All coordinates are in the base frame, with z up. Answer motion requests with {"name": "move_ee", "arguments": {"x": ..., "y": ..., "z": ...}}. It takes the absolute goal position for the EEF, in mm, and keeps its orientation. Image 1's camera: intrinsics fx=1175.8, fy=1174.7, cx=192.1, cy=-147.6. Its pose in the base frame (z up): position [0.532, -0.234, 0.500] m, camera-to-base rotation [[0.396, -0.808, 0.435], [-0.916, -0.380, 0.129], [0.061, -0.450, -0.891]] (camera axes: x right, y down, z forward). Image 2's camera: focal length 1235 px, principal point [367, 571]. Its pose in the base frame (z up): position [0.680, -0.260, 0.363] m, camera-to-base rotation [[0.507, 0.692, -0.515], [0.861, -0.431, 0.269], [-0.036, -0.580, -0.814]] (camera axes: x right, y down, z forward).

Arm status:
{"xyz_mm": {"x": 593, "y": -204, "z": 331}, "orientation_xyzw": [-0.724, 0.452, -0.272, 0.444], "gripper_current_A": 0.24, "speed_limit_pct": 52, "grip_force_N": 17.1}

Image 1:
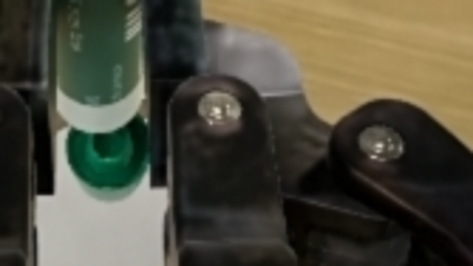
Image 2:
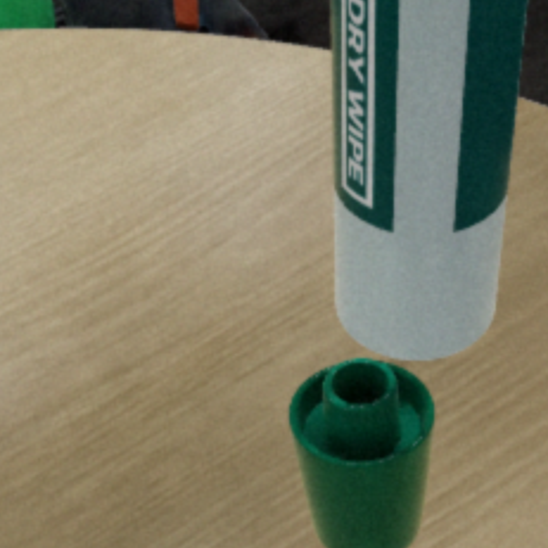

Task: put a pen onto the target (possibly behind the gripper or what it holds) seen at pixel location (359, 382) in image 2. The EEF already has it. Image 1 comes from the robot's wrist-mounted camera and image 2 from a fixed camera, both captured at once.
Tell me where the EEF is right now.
{"x": 593, "y": -204, "z": 331}
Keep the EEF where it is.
{"name": "move_ee", "arguments": {"x": 593, "y": -204, "z": 331}}
